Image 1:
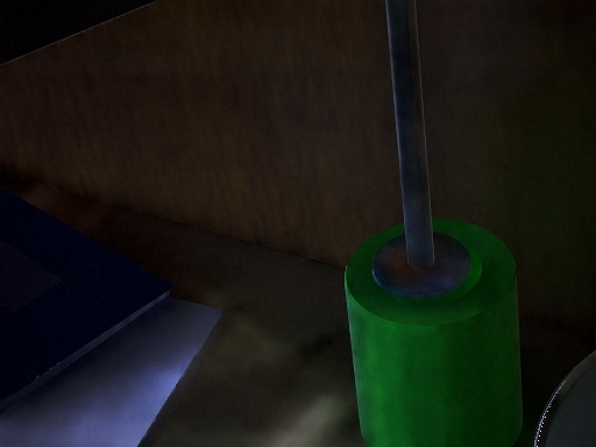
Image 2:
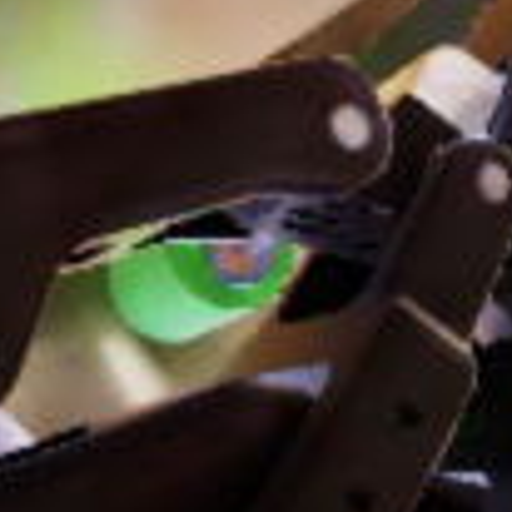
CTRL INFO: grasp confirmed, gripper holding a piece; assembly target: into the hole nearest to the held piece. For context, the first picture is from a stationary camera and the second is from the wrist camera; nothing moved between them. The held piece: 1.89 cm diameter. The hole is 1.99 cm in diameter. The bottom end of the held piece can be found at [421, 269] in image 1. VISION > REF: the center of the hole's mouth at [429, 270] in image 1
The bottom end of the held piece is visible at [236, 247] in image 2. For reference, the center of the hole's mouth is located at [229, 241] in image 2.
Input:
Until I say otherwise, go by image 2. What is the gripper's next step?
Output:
Move the piece 0.9 mm to the left and 1.9 mm toward the top of the picture. Then slide it straight in.
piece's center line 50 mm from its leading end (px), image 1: [404, 55]
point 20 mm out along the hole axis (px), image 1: [423, 187]
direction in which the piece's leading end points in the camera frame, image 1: [0.10, 0.77, 0.63]
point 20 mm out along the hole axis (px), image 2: [269, 215]
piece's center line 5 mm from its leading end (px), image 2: [246, 241]
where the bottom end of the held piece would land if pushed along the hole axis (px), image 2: [233, 249]
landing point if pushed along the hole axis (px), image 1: [422, 275]

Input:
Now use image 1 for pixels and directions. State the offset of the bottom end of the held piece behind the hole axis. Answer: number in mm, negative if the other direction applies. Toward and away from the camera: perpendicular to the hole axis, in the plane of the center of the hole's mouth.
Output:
-1.4

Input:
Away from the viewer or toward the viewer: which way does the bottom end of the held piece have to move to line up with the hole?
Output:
away
